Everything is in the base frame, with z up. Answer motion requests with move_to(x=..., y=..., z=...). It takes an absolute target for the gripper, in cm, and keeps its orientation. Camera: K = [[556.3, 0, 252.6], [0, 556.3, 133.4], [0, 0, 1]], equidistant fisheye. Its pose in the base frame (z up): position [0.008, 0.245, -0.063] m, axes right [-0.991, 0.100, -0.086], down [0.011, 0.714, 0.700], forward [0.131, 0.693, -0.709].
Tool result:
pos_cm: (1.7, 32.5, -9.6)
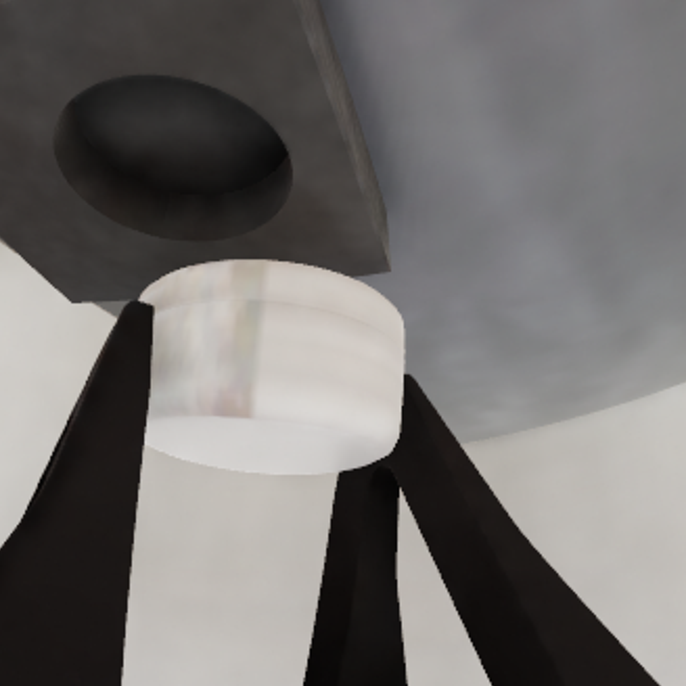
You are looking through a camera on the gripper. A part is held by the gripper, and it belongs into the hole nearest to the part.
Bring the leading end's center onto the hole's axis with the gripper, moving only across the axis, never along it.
move_to(x=3.5, y=31.5, z=-9.6)
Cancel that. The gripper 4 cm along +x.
move_to(x=5.7, y=32.5, z=-9.6)
